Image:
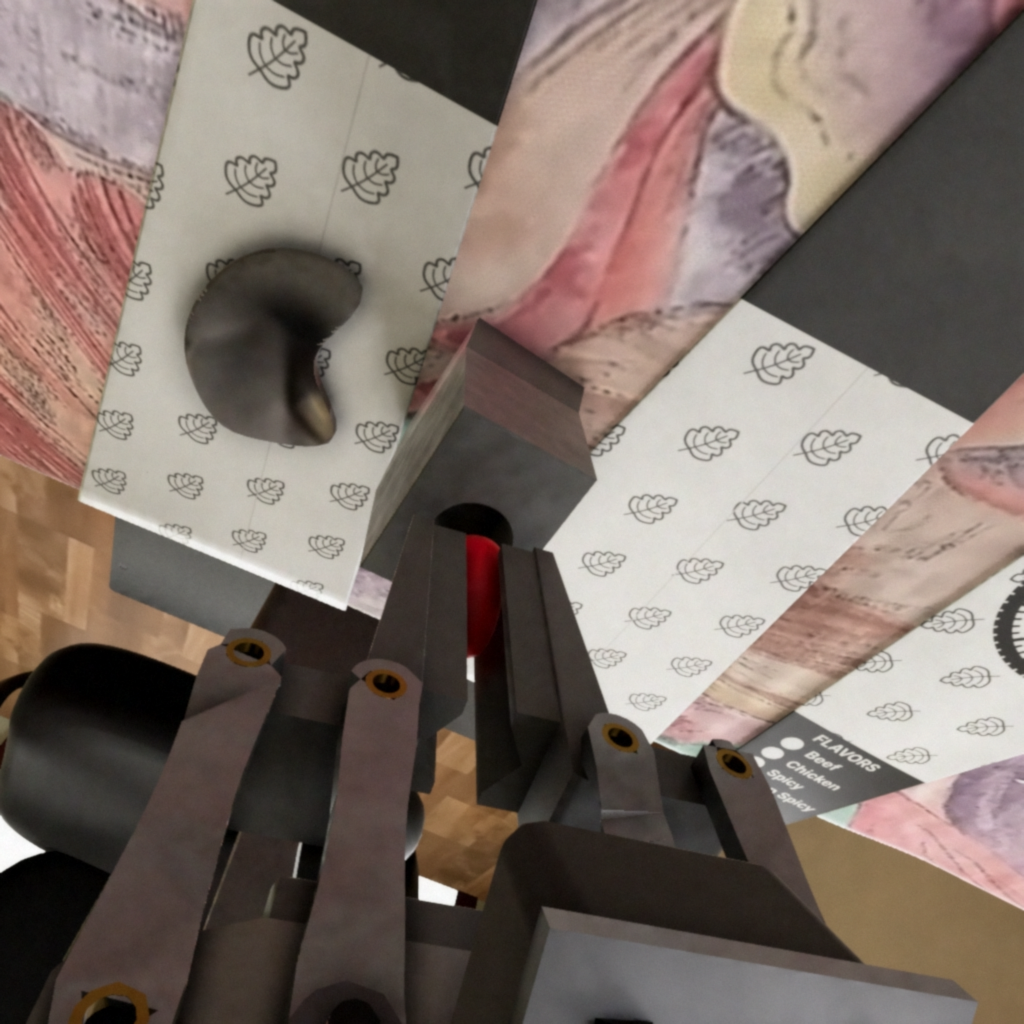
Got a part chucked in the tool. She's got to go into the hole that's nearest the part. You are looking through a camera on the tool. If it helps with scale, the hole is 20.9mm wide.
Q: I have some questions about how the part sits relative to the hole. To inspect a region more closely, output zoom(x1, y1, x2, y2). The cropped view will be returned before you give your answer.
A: zoom(390, 460, 610, 680)
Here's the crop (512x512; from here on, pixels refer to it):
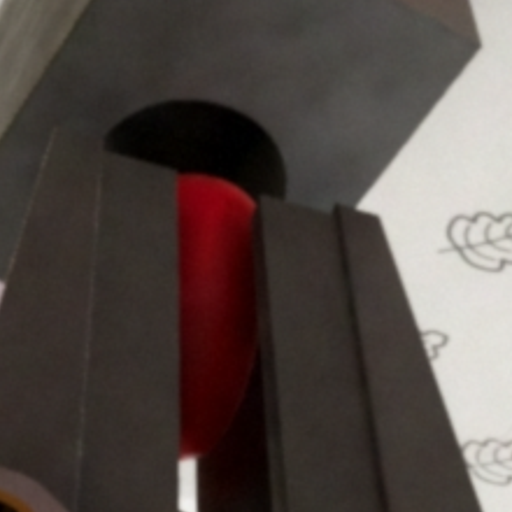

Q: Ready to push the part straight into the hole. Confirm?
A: Yes. It's lined up and straight, so push it straight in.

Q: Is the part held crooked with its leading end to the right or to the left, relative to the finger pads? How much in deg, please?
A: 0°

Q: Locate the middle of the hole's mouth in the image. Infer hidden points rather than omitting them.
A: [188, 184]

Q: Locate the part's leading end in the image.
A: [191, 234]

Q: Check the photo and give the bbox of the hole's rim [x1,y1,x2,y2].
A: [88, 99, 286, 264]

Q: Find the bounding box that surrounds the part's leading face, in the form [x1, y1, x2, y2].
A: [116, 172, 265, 294]

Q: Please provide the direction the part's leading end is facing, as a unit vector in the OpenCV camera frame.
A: [-0.02, -0.52, 0.85]

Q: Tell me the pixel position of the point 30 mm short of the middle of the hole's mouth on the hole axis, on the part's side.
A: [186, 365]

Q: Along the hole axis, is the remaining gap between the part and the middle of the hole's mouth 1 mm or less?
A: no

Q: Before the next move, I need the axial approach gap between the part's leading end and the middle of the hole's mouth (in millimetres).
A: 10.0

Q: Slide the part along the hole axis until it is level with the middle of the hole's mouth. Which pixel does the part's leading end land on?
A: [191, 179]

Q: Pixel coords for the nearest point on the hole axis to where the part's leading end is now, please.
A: [187, 239]
